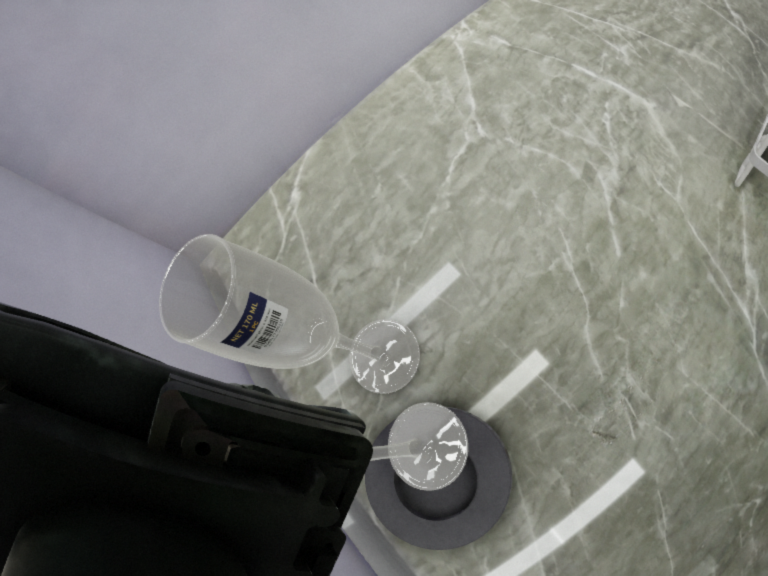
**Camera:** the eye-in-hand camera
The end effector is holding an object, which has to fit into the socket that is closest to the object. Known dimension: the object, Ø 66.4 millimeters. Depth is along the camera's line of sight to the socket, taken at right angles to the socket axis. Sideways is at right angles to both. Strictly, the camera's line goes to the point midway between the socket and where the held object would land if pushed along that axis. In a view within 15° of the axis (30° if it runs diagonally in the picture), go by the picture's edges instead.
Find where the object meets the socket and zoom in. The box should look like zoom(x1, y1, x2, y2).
zoom(350, 320, 600, 570)
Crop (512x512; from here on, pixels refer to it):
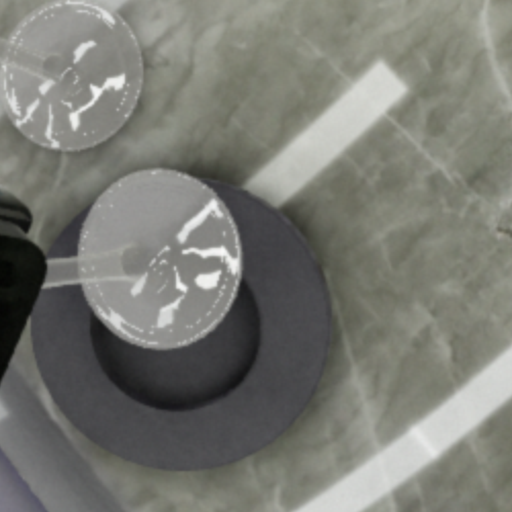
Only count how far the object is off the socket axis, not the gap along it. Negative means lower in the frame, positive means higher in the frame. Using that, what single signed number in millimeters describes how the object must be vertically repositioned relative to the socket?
-26 mm
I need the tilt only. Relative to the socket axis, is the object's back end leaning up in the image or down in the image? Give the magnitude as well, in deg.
Up, 8 degrees
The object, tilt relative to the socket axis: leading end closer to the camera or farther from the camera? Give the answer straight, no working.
Closer
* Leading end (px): [157, 259]
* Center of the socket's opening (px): [173, 329]
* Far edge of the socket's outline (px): [100, 366]
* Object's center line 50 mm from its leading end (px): [81, 269]
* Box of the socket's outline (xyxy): [90, 244, 260, 410]
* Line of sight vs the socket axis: 18 degrees
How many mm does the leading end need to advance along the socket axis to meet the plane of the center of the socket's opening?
Unclear from this far: roughly 15 to 48 mm. A closer look would settle it.
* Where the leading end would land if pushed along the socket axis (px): [173, 253]
